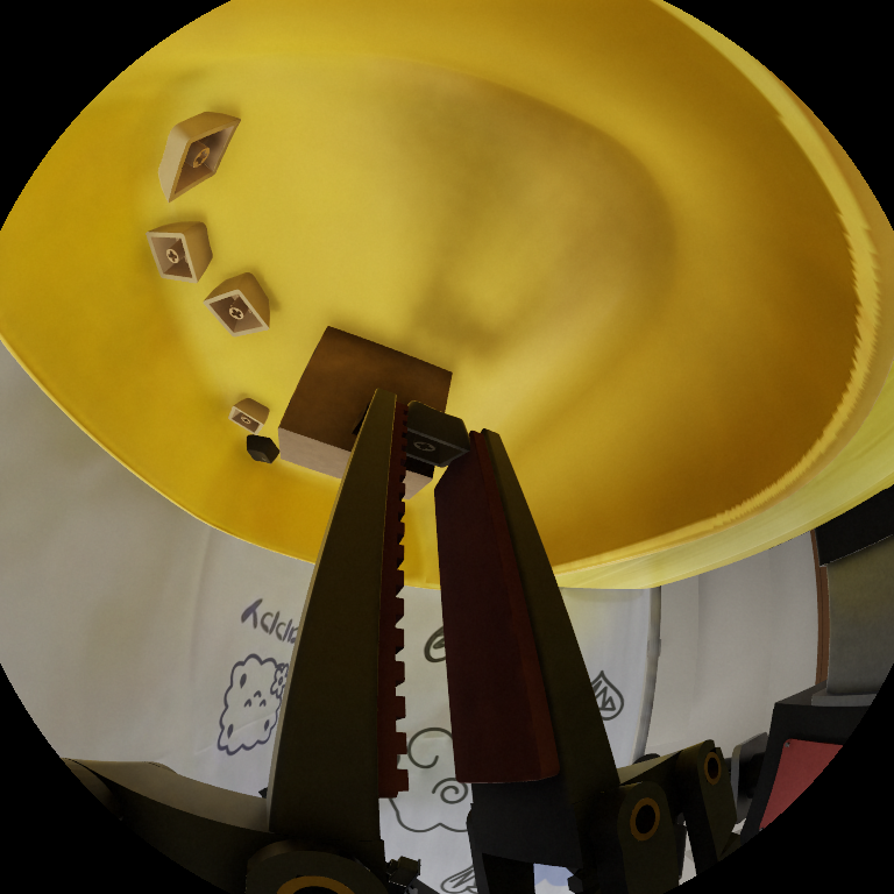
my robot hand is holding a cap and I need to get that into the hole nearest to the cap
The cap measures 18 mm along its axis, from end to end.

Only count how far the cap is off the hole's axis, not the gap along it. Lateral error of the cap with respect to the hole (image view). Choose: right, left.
Right
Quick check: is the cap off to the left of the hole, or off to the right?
It's off to the right.
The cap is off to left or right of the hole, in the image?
Right
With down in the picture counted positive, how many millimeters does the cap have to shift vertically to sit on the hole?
-4.8 mm
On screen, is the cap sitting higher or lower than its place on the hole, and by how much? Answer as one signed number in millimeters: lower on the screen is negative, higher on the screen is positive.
-4.8 mm
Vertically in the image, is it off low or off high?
Low
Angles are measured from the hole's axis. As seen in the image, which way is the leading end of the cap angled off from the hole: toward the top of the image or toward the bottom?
top
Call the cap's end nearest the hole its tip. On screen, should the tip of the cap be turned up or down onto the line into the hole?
down
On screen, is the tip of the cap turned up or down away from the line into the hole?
up
